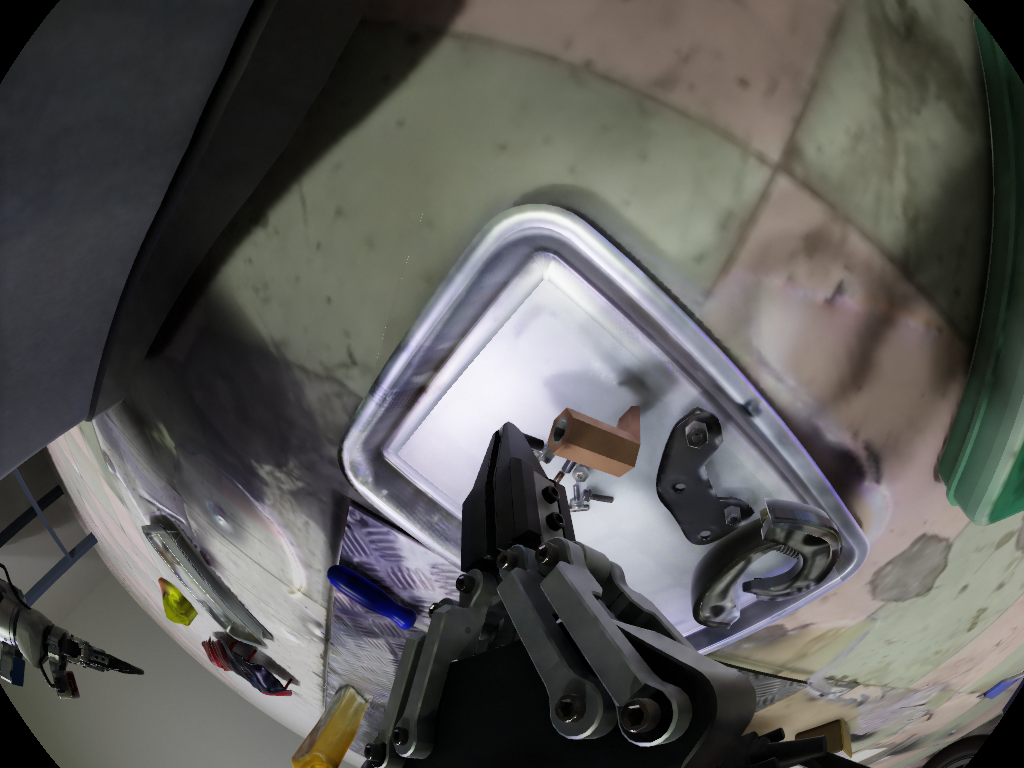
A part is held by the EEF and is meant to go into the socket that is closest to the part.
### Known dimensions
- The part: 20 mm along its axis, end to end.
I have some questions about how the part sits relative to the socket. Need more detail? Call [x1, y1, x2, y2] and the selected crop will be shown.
[490, 390, 590, 490]
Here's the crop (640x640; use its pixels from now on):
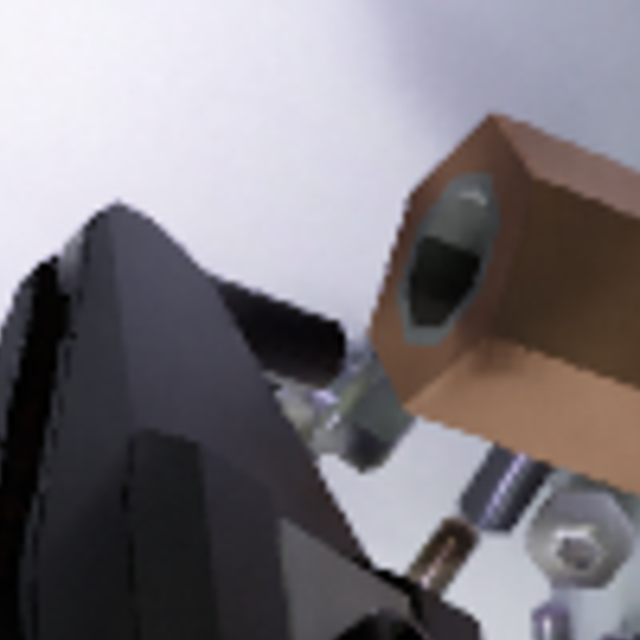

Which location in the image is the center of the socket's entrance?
(447, 258)

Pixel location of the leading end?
(327, 356)

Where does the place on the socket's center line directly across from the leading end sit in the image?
(403, 241)

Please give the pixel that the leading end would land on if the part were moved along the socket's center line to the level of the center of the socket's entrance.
(370, 372)

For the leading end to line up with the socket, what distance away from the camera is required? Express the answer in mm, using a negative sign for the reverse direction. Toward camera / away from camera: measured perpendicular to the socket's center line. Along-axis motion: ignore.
-5

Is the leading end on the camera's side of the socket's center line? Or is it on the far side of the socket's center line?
Far side

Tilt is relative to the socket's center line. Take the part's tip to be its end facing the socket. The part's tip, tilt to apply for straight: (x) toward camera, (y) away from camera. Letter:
x

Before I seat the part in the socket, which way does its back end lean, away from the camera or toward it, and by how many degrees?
Toward the camera, by 12.5 degrees.
